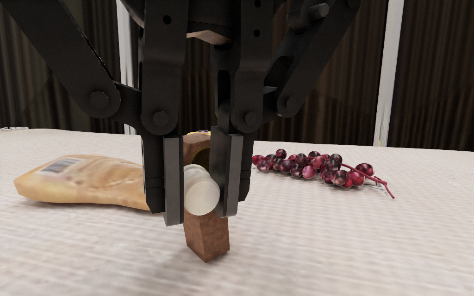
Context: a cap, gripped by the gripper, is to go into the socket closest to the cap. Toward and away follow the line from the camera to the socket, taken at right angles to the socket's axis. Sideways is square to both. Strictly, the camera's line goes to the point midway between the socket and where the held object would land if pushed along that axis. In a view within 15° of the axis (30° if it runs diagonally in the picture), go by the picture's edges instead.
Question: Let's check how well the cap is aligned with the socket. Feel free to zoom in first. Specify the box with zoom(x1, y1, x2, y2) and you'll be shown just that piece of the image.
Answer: zoom(70, 60, 250, 240)
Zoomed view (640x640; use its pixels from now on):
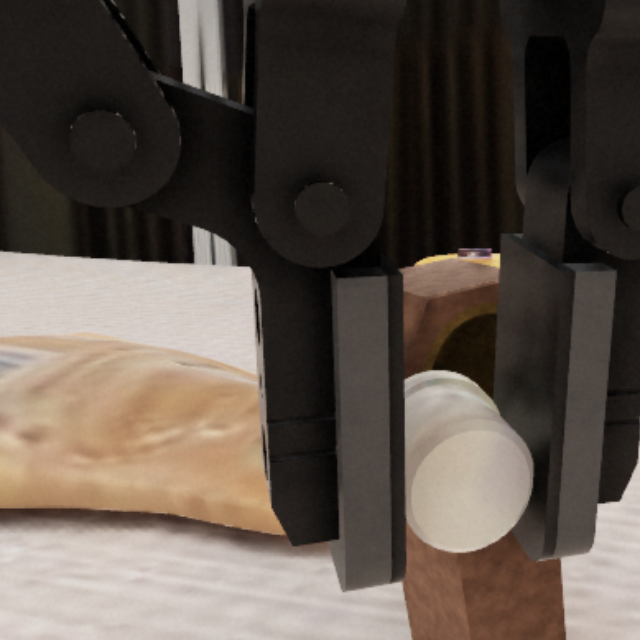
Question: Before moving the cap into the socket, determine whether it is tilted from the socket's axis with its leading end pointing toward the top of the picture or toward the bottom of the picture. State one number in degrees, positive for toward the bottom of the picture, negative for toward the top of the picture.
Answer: -11
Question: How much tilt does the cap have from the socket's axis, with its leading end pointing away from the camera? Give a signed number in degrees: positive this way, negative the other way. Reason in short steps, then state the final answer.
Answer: Leading end at x=433, y=433
10 mm back along its center line: x=452, y=462
If it were straight, that would be at x=471, y=453
The difference has a component of 11.8 px nearer to the camera
At about 6.58 px/mm, that's 11.8 / 6.58 = 1.8 mm
Its rear end leans asin(1.8 / 10) = 10° that way, so its leading end points further from the camera
So: 10
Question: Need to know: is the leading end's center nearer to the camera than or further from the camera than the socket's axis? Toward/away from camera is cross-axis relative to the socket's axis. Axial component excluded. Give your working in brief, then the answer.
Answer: Leading end at x=433, y=433, socket at x=490, y=382
Gap along the axis ≈ 16.5 mm
Pushed straight in, it lands at x=380, y=405
Its miss has a component of 89.6 px nearer to the camera
Scale that way ≈ 5.55 px/mm
Offset = 89.6 / 5.55 = 16.1 mm
So: nearer
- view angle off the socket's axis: 34 degrees
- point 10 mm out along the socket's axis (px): x=525, y=396
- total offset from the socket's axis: 19.1 mm
